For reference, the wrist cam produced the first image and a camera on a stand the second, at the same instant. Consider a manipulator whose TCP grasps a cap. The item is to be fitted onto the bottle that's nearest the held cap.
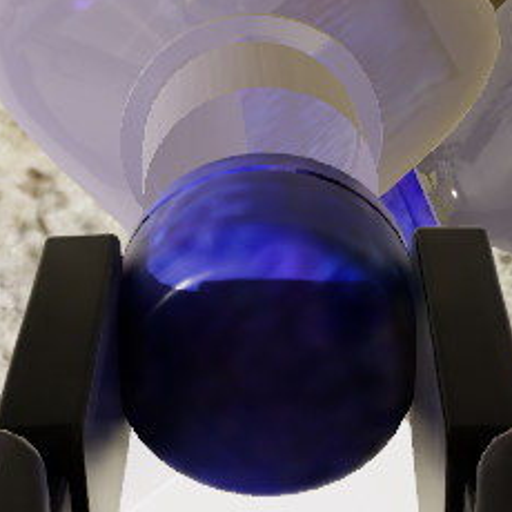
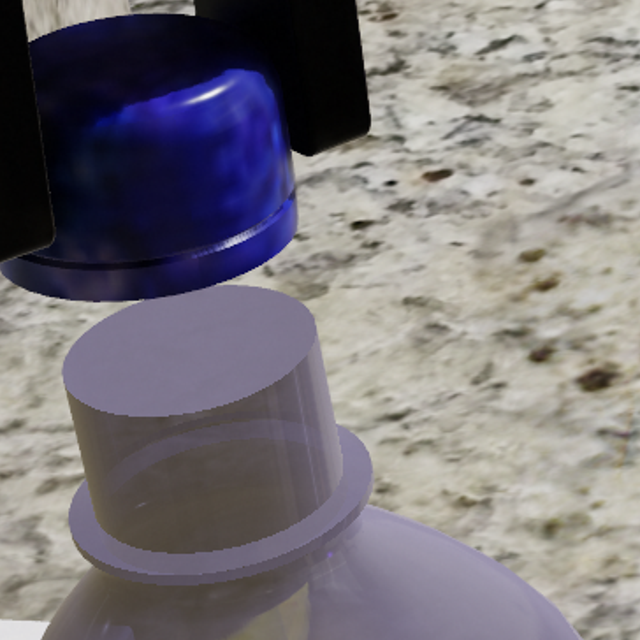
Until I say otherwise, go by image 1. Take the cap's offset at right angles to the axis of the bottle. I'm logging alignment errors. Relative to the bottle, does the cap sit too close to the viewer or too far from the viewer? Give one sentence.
It sits too far from the viewer.
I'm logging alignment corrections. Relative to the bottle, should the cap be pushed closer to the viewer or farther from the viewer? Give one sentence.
It should be pushed closer to the viewer.
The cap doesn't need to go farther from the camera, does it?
No, it doesn't.
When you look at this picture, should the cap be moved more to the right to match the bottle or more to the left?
right
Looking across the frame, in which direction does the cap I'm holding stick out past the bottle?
To the left.
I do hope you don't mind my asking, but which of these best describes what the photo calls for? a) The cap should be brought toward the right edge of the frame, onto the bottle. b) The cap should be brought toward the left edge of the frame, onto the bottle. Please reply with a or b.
a
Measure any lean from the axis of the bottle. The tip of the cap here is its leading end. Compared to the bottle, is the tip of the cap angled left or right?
Right.
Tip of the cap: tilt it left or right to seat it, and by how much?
Left by 5°
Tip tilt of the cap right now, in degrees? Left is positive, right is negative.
-5°
